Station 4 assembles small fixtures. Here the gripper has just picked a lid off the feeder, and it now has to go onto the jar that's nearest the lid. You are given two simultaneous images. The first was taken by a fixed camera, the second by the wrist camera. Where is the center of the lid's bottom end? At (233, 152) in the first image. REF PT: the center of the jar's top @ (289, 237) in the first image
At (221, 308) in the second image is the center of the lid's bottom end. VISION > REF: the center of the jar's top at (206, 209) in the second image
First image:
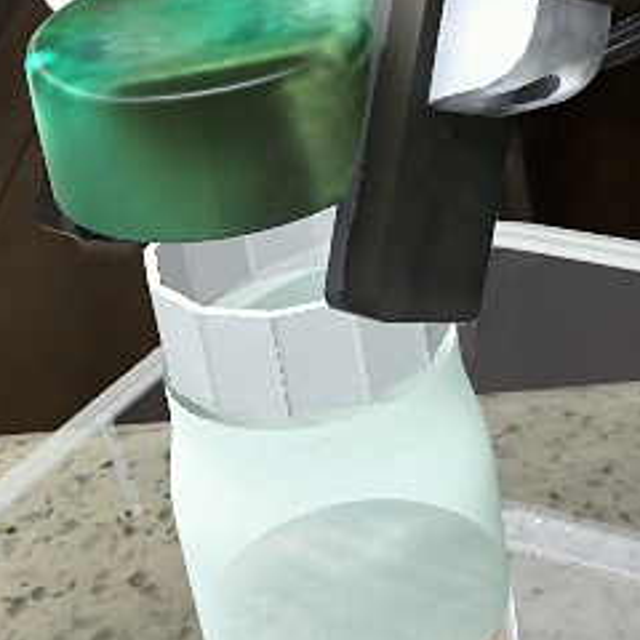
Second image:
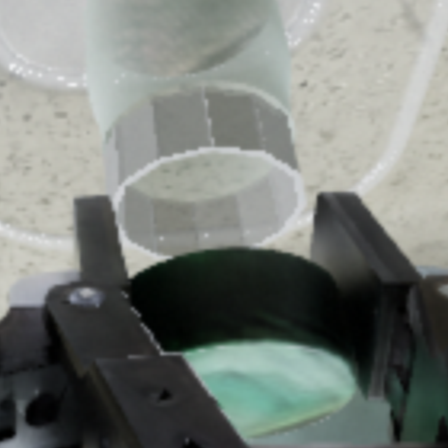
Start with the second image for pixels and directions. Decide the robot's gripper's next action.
Shift the lid 8.5 mm towards the camera. Then guide it straight on.
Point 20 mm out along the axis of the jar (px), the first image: (262, 90)
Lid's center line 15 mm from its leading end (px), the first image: (209, 32)
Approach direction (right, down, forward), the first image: [0.13, 0.90, 0.42]
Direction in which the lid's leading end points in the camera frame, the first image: [0.13, 0.90, 0.42]
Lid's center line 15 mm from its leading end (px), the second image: (232, 385)
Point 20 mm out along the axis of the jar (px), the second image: (220, 303)
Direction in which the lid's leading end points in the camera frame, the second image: [0.01, -0.80, 0.60]
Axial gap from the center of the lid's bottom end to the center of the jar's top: 16.2 mm
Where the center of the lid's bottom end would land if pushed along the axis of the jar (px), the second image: (210, 234)
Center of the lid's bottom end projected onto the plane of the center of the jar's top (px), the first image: (257, 273)
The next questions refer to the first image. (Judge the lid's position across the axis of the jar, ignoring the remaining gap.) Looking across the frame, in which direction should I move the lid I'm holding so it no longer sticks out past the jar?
To the right.
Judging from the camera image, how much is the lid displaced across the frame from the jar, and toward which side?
4.6 mm toward the left
